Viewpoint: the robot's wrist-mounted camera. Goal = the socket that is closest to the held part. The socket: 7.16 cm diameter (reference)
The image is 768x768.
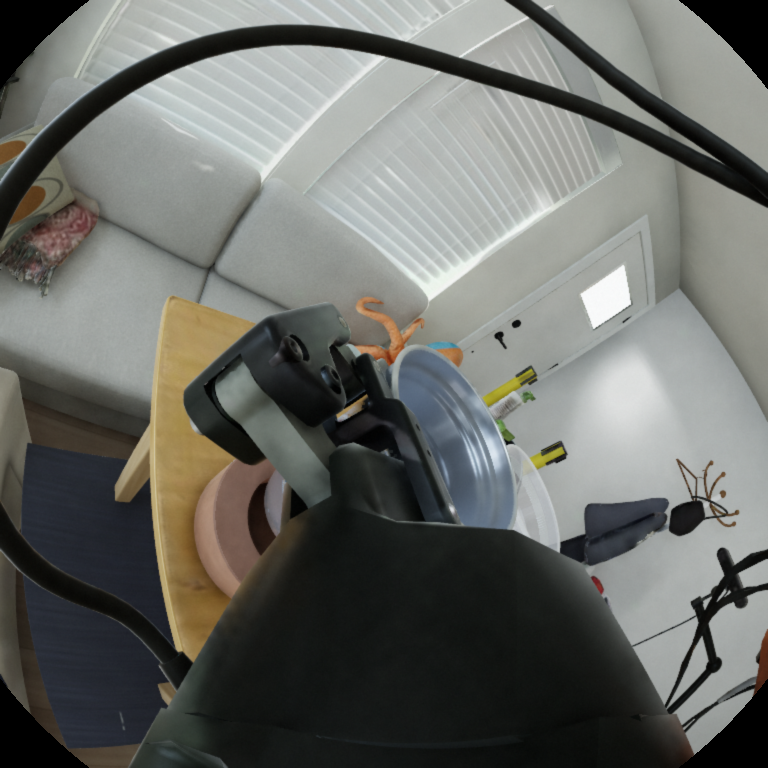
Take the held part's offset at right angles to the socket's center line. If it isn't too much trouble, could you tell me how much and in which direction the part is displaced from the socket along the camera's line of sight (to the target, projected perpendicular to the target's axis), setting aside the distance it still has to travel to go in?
9.4 mm away from the camera

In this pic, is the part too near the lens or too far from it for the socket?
Too far

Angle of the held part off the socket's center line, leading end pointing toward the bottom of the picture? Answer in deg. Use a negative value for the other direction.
-1

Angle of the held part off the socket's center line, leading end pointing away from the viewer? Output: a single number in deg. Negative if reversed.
1

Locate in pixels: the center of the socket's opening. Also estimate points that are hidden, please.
[297, 524]

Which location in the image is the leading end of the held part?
[307, 509]

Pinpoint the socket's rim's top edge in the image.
[276, 474]

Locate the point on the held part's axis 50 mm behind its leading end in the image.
[357, 488]

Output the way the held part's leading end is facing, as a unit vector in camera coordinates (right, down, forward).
[-0.72, 0.48, 0.51]

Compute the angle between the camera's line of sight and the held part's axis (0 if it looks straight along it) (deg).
38°

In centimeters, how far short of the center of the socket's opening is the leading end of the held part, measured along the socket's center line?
0.47 cm

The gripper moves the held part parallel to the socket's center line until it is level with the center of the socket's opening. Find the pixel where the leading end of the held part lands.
[303, 510]

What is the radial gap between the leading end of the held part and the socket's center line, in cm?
1.18 cm
